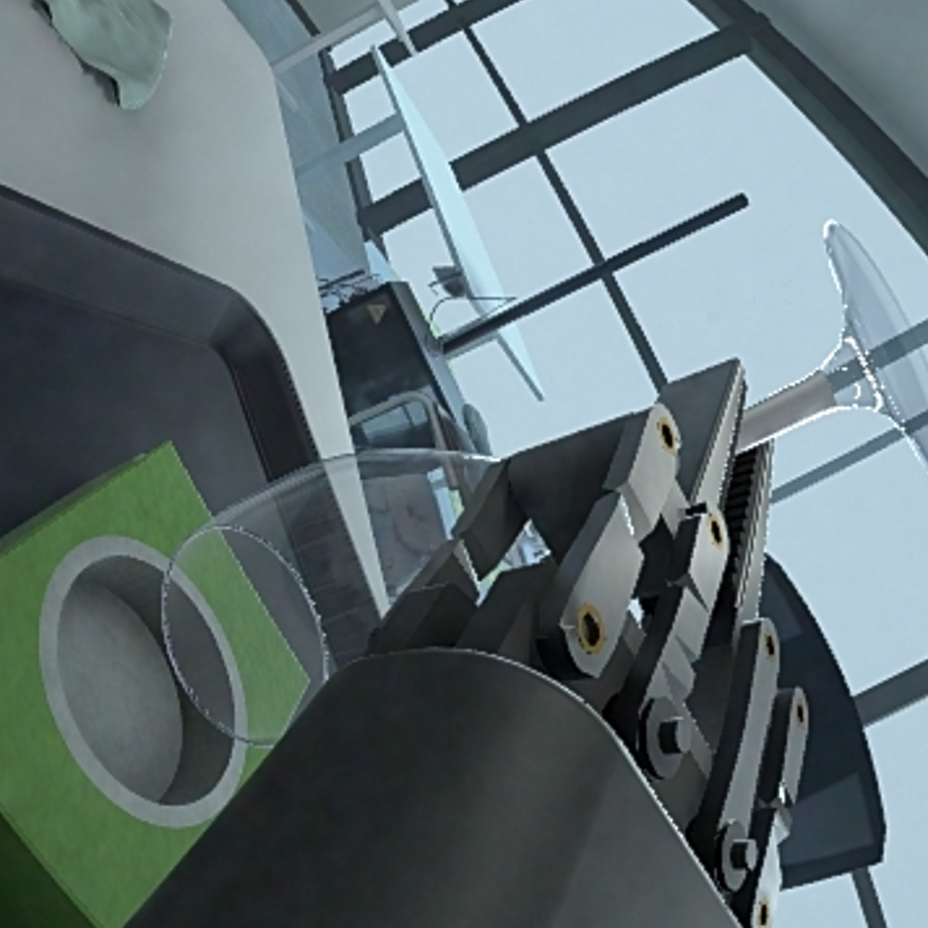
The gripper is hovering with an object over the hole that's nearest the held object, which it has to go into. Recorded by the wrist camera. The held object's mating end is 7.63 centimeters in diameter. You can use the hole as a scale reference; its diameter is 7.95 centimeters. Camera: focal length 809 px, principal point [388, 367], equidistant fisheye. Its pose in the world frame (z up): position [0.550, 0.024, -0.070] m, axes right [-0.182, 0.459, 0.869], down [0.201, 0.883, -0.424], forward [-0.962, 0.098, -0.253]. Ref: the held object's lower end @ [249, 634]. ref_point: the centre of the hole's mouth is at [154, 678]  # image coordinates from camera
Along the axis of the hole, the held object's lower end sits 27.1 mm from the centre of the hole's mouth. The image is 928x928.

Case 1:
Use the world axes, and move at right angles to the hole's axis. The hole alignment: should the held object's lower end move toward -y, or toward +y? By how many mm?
3.0 mm -y
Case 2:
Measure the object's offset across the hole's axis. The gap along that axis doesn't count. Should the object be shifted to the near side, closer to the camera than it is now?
Yes
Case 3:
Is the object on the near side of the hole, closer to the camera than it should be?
No
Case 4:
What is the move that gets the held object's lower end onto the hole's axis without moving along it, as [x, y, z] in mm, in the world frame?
[17.4, -3.0, 0.0]
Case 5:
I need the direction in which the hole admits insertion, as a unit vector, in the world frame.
[0.00, 0.00, -1.00]
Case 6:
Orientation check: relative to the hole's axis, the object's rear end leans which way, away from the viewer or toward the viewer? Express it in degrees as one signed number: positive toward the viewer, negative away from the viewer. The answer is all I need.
9.2
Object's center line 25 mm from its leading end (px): [311, 611]
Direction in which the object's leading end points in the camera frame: [-0.81, 0.44, 0.40]
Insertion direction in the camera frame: [-0.87, 0.42, 0.25]
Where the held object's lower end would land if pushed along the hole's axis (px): [182, 657]
